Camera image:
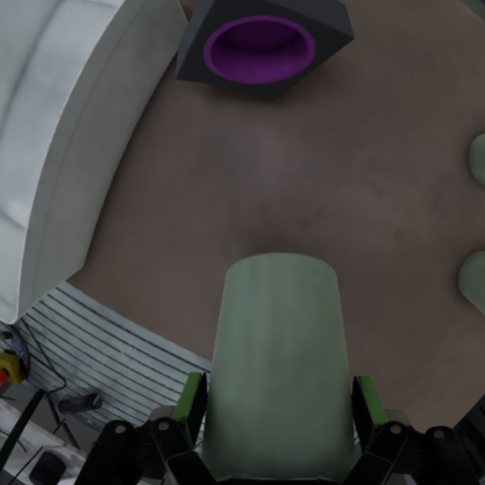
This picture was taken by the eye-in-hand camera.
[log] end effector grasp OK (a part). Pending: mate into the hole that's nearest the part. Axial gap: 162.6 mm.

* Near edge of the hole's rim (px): (256, 20)
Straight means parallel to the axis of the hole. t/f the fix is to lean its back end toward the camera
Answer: false
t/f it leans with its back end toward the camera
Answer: true
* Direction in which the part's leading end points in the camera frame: [0.03, -0.90, 0.43]
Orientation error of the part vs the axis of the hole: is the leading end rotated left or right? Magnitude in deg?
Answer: Right, 4 degrees
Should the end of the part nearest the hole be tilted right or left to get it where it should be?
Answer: left
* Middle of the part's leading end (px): (281, 277)
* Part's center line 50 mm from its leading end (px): (280, 359)
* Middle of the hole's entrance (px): (259, 54)
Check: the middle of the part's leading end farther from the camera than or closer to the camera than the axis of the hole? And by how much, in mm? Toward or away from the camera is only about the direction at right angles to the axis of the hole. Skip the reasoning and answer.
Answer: Farther, 0.5 mm
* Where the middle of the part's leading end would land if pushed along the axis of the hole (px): (266, 54)
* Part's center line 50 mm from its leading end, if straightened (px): (286, 356)
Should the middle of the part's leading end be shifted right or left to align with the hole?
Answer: Left
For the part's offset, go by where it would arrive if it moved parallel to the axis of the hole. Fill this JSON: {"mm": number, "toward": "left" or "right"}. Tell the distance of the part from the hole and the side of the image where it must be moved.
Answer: {"mm": 4.7, "toward": "left"}
